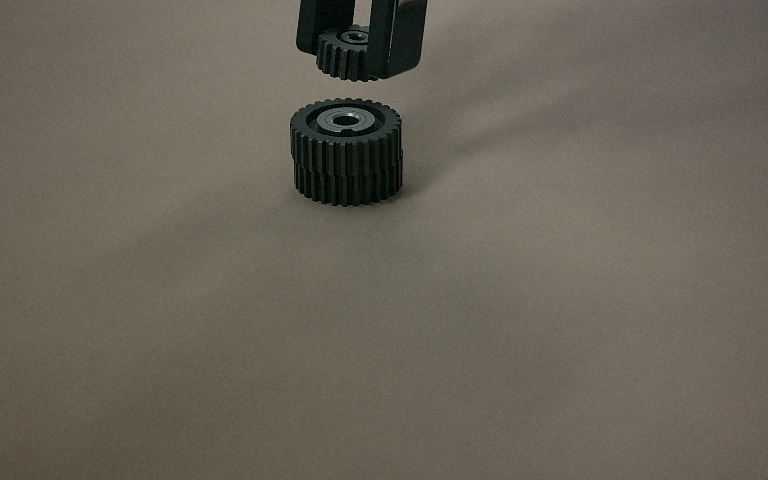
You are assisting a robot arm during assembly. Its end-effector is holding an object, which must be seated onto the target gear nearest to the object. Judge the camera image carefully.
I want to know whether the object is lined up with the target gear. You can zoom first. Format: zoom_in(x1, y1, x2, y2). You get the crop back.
zoom_in(270, 0, 490, 220)
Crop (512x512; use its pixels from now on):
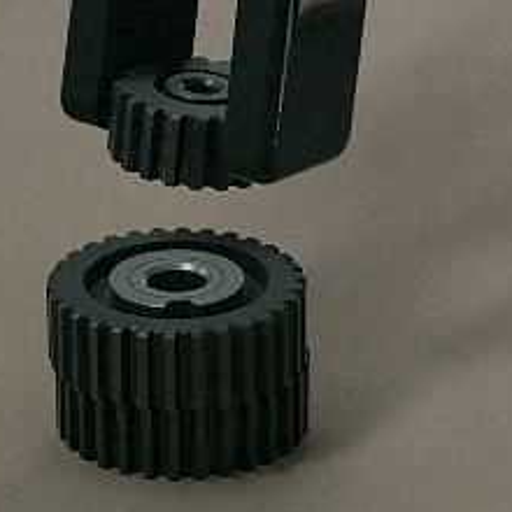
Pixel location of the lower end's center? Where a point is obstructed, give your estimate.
(194, 157)
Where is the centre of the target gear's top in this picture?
(176, 277)
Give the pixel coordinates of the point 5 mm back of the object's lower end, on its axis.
(198, 120)
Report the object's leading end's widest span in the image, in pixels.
177 px
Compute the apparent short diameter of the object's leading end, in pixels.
67 px
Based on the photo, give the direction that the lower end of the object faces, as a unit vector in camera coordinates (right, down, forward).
[-0.10, 0.88, 0.46]
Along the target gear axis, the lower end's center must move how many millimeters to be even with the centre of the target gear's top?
10 mm
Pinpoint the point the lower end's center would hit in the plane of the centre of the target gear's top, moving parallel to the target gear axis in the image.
(195, 230)
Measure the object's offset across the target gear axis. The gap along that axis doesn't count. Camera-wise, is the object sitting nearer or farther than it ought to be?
farther
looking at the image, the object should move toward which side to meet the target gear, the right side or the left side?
the left side
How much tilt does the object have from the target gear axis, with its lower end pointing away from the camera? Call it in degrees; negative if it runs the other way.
-1
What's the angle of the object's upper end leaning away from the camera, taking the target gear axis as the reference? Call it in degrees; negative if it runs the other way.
1
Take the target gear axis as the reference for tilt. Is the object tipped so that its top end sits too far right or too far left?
right
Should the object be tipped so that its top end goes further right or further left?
left
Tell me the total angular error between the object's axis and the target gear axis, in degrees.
6°
